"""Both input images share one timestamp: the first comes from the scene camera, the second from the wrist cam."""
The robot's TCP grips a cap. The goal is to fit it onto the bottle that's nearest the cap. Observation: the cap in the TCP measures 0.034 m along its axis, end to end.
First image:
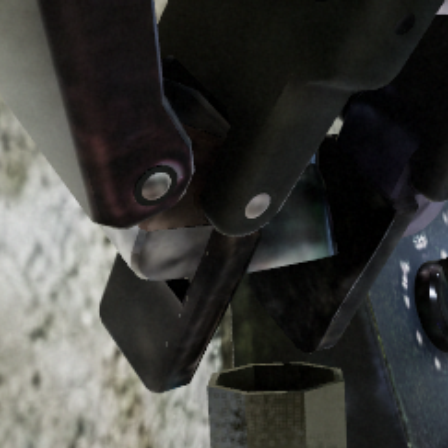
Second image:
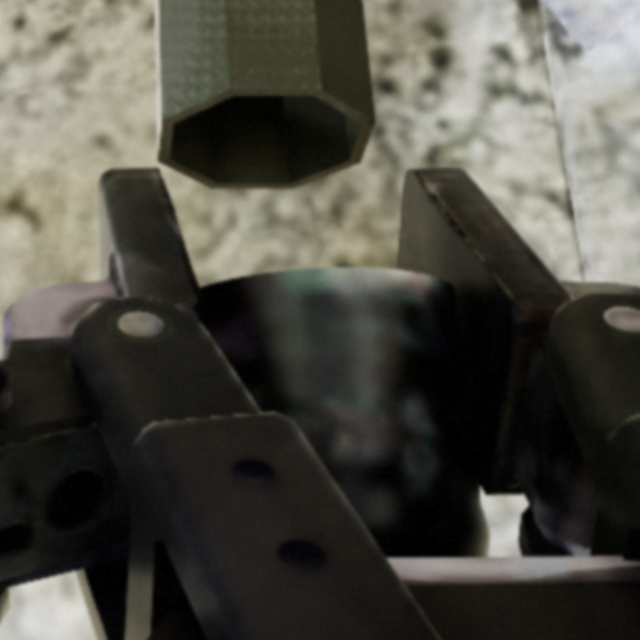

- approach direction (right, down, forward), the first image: [0.06, 0.99, 0.13]
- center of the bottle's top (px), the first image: (275, 377)
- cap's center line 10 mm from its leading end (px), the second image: (317, 395)
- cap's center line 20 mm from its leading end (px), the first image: (229, 157)
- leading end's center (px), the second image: (308, 304)
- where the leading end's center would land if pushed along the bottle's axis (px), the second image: (296, 146)
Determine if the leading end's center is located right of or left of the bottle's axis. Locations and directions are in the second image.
right
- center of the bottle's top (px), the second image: (263, 142)
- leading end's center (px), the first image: (250, 269)
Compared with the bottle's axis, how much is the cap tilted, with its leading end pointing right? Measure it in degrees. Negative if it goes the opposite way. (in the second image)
-1.5
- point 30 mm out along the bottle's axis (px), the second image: (279, 389)
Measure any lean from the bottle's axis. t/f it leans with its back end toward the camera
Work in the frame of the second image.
false
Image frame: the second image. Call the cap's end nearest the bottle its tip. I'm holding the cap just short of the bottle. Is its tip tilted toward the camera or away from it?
Toward the camera.
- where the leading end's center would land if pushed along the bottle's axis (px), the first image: (256, 380)
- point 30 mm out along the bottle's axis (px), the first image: (267, 210)
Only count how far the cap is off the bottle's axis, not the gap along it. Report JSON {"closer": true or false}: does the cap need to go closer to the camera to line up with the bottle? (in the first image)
{"closer": false}
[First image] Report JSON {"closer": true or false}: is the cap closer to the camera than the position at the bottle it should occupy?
{"closer": true}
